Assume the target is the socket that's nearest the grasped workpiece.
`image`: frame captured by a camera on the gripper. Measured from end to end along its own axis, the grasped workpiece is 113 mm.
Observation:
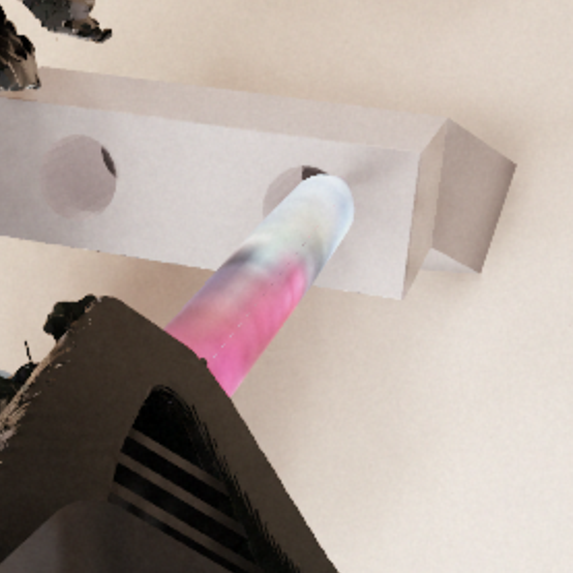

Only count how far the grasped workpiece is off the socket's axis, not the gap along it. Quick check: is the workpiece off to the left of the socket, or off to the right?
It's off to the right.

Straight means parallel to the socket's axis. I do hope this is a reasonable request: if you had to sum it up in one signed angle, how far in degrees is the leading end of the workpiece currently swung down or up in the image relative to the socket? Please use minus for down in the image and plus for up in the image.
+6.2°

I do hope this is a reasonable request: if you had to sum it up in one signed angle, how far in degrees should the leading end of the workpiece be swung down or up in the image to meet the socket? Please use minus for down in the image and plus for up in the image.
-6.2°

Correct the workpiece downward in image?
Yes

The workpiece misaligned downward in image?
No

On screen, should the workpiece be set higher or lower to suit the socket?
lower

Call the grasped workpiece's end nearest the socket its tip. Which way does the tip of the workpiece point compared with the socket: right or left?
Right

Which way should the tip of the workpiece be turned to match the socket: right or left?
Left
